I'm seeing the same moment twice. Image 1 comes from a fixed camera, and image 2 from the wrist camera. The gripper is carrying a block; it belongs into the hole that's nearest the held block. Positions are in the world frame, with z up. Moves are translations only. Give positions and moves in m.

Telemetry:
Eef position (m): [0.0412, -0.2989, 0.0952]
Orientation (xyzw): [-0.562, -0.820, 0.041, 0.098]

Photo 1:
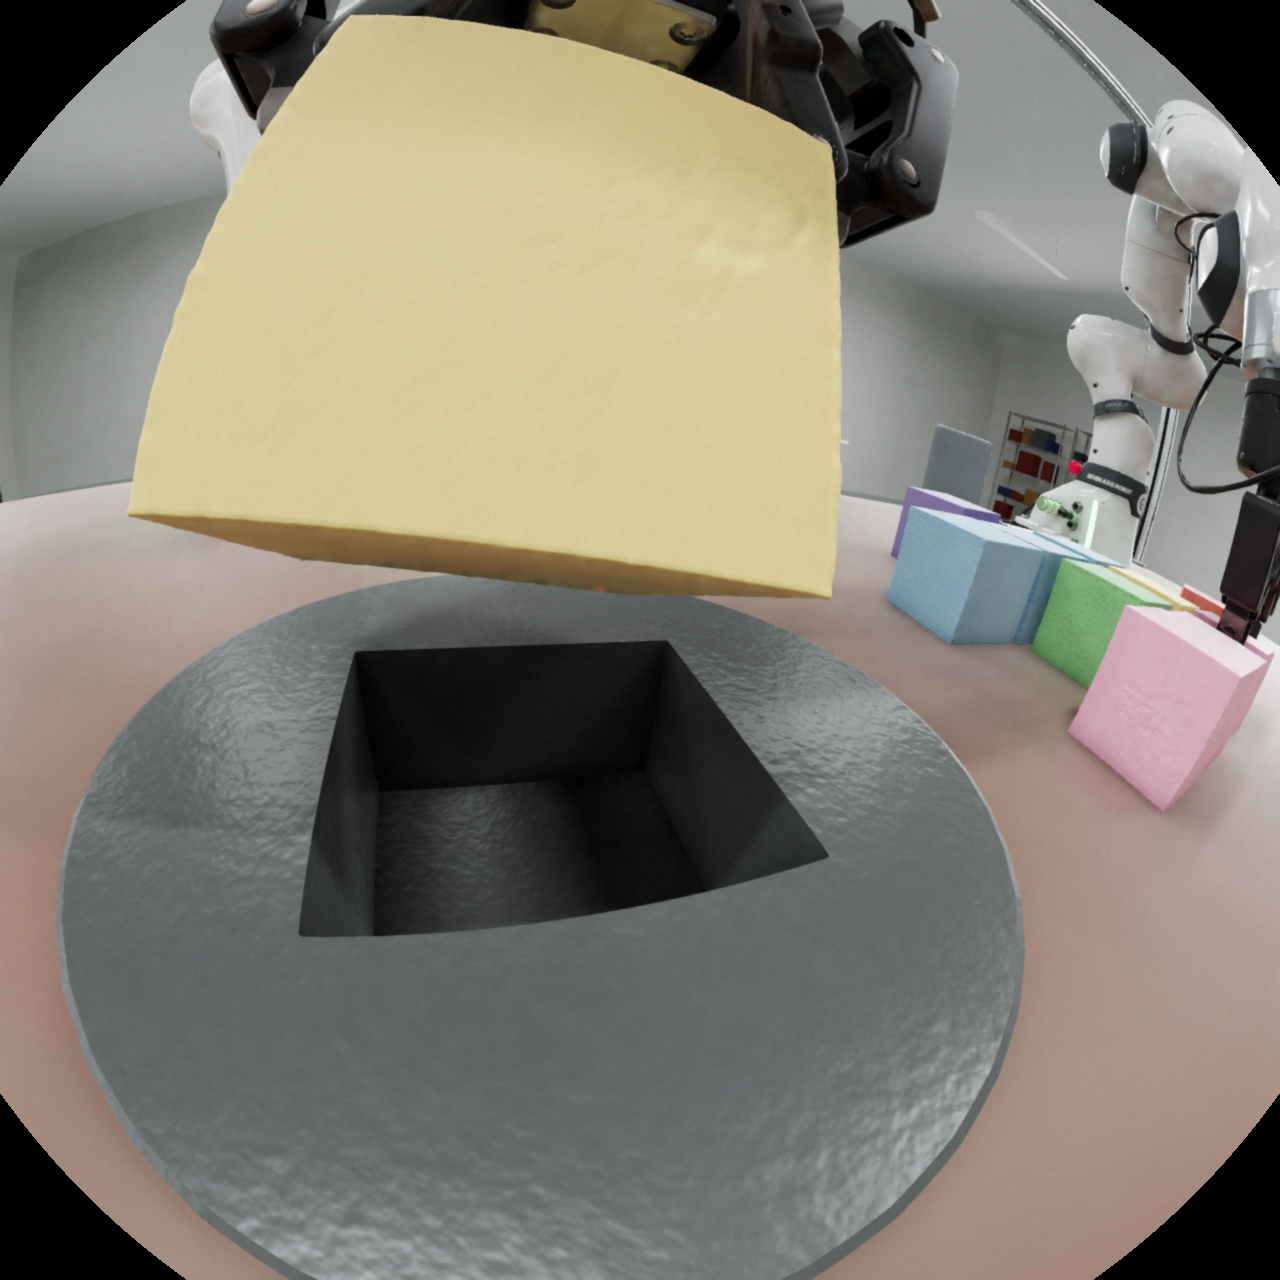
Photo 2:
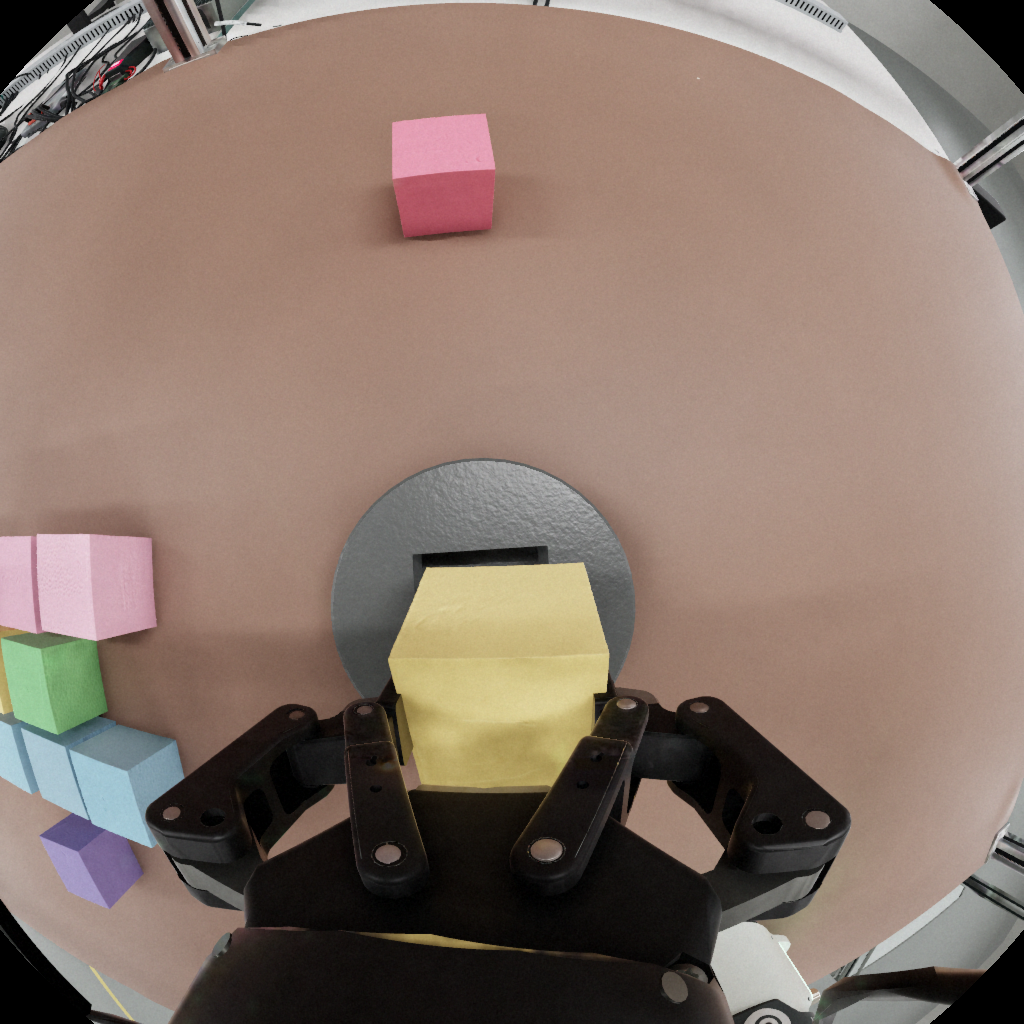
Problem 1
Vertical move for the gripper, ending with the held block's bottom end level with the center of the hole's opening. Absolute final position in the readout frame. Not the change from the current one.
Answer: [0.0412, -0.2989, 0.0686]
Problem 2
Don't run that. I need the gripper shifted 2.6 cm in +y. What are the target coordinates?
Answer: [0.0412, -0.2729, 0.0952]
